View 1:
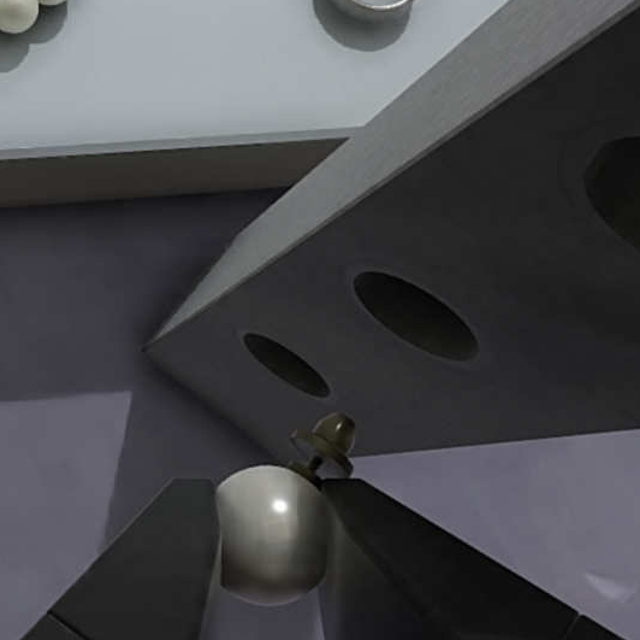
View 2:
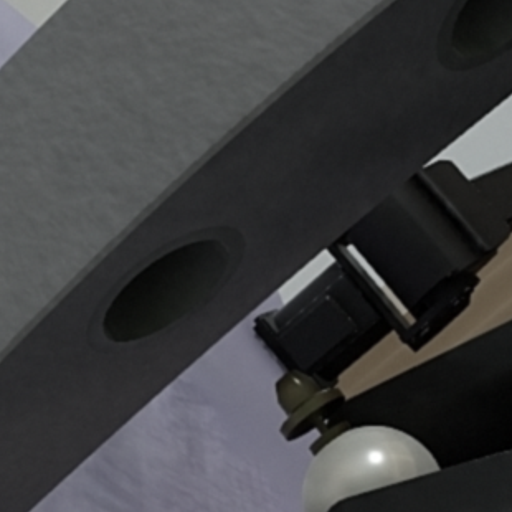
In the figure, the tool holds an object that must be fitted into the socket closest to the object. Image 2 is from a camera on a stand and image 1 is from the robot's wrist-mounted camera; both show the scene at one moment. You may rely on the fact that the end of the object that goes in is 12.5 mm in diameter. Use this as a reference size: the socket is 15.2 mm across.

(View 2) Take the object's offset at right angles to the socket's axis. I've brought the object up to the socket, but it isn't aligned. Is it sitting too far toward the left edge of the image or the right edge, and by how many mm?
The right edge, 4.1 mm
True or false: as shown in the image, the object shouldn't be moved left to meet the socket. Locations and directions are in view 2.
False
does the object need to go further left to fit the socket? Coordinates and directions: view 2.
yes
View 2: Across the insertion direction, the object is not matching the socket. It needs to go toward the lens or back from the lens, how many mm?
Back from the lens, 2.3 mm.
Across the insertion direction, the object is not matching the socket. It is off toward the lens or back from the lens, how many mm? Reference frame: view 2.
Toward the lens, 2.3 mm.
